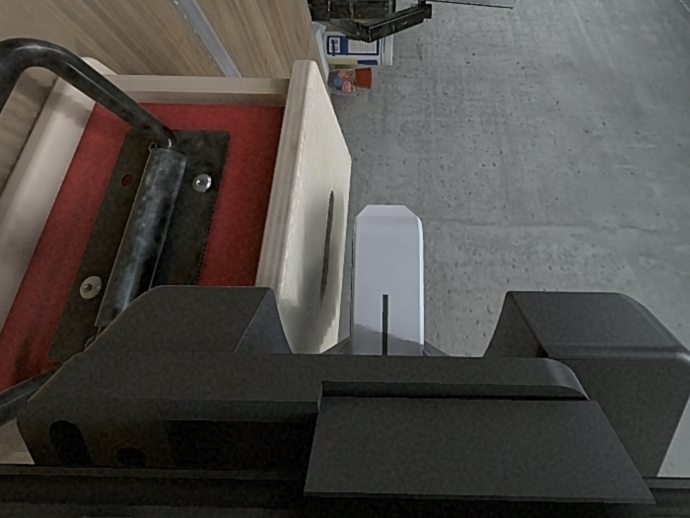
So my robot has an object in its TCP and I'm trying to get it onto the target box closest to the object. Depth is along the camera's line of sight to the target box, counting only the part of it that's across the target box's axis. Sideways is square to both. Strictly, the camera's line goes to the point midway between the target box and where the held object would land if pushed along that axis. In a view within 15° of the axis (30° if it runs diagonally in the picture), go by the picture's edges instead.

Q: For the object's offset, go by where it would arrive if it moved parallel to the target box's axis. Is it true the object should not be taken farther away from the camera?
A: No
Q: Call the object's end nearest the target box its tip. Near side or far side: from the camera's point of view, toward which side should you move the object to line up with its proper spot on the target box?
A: Far side
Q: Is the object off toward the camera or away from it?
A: toward
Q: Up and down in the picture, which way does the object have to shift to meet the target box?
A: Up
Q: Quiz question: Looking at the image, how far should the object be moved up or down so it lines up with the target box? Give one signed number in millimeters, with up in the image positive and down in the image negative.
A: +20.5 mm
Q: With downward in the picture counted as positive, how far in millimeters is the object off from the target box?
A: +20.5 mm
